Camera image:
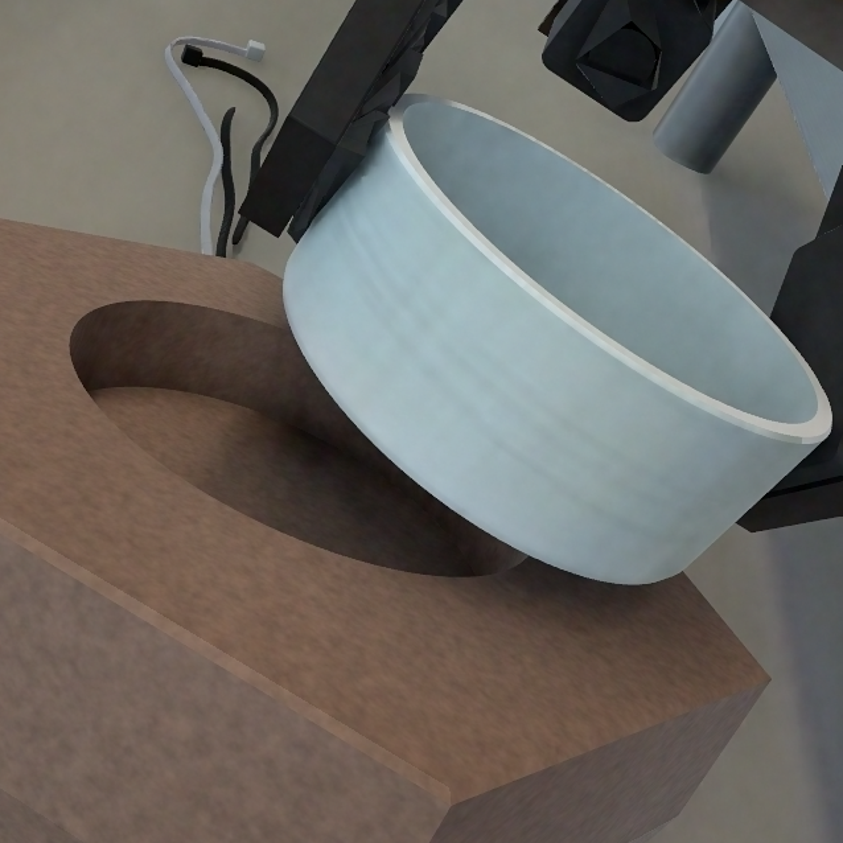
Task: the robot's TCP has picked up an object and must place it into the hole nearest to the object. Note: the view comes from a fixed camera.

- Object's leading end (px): (489,398)
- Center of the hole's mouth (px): (311,420)
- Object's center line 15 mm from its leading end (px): (553,317)
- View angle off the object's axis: 66.9°
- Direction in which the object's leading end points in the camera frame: [-0.51, 0.74, 0.44]

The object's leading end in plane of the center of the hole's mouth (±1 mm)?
No
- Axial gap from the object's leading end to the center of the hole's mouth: 14.5 mm
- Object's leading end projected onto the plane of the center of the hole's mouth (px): (444,483)
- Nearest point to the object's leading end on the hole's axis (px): (352,333)

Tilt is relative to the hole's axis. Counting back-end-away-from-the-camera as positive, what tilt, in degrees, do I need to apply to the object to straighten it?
8.3 degrees

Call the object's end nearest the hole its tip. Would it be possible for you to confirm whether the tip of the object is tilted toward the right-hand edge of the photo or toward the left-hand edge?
It is tilted toward the left-hand edge.
